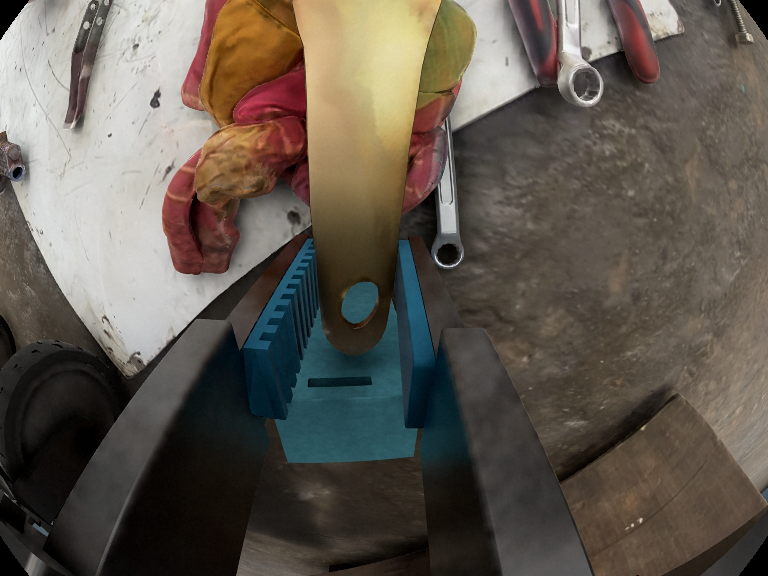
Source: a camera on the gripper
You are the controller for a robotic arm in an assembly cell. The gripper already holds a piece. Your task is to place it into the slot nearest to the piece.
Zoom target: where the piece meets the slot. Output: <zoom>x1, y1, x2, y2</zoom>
<zoom>190, 40, 580, 430</zoom>
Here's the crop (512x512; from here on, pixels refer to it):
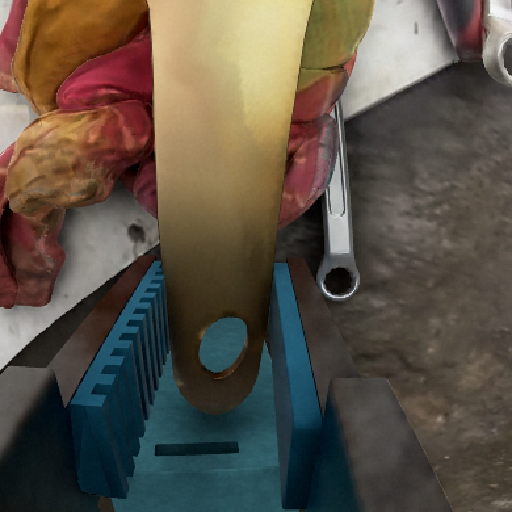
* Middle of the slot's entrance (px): [196, 449]
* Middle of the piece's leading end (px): [216, 412]
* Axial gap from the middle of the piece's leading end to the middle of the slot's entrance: 9 mm
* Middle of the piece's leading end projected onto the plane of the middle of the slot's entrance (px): [217, 441]
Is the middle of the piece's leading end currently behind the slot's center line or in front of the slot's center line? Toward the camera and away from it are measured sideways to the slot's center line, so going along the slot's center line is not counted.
Behind
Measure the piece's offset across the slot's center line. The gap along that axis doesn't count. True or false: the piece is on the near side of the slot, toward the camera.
False
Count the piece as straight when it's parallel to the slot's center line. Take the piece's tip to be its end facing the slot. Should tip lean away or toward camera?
toward
